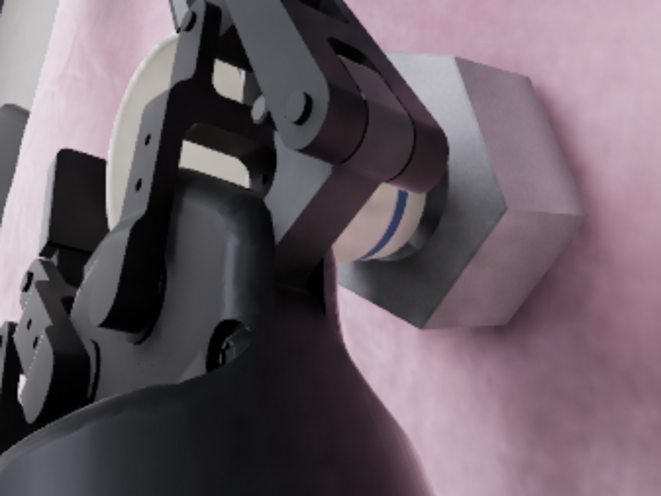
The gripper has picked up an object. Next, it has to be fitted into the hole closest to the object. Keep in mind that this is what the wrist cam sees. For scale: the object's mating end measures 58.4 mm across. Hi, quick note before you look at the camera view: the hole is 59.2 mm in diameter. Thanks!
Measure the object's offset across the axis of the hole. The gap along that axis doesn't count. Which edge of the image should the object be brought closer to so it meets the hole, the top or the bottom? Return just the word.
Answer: top
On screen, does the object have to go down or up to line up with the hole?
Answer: Up
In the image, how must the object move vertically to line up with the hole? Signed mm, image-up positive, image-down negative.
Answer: +3.4 mm
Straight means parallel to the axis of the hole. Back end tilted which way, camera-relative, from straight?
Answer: Toward the camera.
